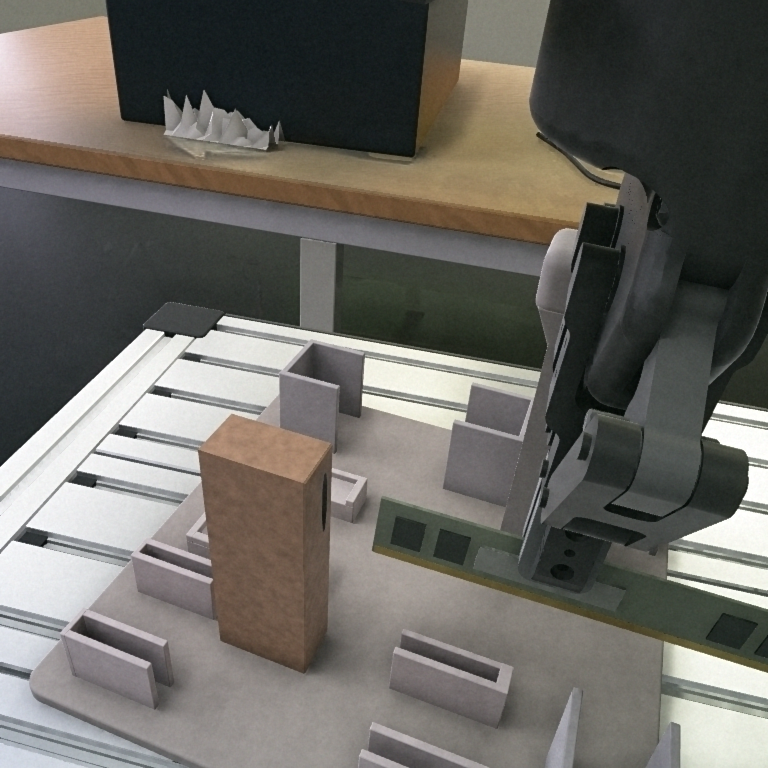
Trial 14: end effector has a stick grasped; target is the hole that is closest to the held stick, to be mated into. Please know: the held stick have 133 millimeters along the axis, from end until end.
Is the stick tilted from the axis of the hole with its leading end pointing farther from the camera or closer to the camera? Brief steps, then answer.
If it were straight, the stick would be seen about 78° from end-on
It's seen about 84° from end-on
Its back end leans 84 - 78 = 6° farther from the camera, so its leading end points closer to the camera
Final answer: closer

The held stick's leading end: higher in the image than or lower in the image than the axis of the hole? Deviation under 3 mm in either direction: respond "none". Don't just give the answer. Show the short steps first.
Leading end at [376, 524], hole at [324, 503]
Gap along the axis ≈ 17.8 mm
Pushed straight in, it lands at [326, 507]
Its miss has a component of 4.0 px down in the image
Scale that way ≈ 3.12 px/mm
Offset = 4.0 / 3.12 = 1.3 mm
Final answer: none

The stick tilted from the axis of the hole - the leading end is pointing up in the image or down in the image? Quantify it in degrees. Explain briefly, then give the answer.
Leading end at [376, 524]
50 mm back along its center line: [529, 570]
If it were straight, that would be at [529, 573]
The difference has a component of 3.5 px up in the image
At about 3.31 px/mm, that's 3.5 / 3.31 = 1.1 mm
Its back end leans asin(1.1 / 50) = 1° that way, so its leading end points down in the image
Final answer: 1° down
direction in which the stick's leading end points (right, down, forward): [-0.96, -0.26, 0.14]
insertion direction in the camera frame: [-0.93, -0.25, 0.25]
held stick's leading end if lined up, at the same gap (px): [375, 519]
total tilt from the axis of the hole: 6°
